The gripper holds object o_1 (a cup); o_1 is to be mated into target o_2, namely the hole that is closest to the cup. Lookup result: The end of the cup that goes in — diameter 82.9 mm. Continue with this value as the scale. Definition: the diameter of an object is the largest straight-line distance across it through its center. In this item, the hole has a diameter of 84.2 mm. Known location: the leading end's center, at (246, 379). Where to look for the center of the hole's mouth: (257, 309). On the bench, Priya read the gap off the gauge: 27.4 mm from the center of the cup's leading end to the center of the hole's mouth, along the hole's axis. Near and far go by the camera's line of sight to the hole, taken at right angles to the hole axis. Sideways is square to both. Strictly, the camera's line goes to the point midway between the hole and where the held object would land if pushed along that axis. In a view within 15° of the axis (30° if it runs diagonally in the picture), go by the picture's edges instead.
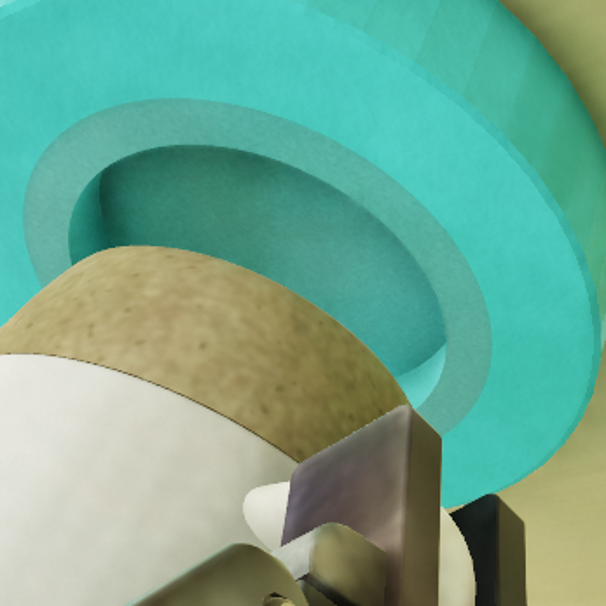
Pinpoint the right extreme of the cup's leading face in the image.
(412, 468)
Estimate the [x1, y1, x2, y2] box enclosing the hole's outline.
[68, 145, 446, 436]
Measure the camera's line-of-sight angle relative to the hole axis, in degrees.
50°
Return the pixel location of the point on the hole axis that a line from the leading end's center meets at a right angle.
(214, 404)
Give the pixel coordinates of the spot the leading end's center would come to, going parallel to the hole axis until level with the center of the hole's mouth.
(288, 283)
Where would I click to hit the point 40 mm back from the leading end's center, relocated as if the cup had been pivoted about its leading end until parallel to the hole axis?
(173, 545)
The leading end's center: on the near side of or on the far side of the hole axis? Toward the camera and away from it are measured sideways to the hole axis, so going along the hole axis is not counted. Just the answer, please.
near side
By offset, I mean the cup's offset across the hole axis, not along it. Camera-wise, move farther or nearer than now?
Farther
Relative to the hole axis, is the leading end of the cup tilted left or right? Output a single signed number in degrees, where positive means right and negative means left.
4
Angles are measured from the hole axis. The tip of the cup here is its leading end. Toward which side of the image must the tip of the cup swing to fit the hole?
Left
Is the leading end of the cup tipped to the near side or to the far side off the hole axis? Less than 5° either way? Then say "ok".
near side
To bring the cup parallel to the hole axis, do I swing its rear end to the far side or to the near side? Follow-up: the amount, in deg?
near side, 8°
